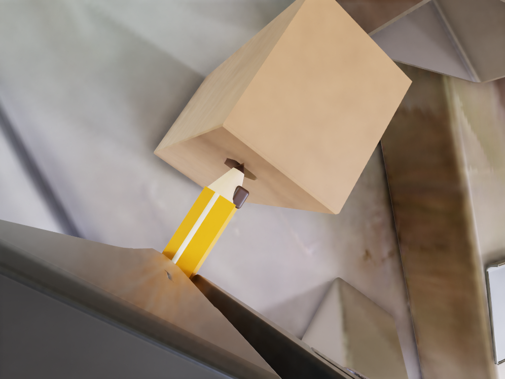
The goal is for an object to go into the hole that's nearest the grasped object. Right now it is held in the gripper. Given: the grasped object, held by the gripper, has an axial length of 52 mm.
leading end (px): (244,162)
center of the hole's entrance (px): (238,168)
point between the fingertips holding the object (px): (173,278)
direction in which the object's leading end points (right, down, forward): [0.53, -0.84, 0.09]
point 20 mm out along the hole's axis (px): (198,232)
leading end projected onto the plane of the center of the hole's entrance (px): (244,162)

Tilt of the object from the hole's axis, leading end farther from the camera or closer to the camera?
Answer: closer

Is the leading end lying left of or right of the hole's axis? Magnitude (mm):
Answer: right, 0.3 mm

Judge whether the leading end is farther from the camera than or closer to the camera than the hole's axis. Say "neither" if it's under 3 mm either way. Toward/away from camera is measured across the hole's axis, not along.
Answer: closer

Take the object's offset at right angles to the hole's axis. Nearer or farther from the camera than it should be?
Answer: nearer
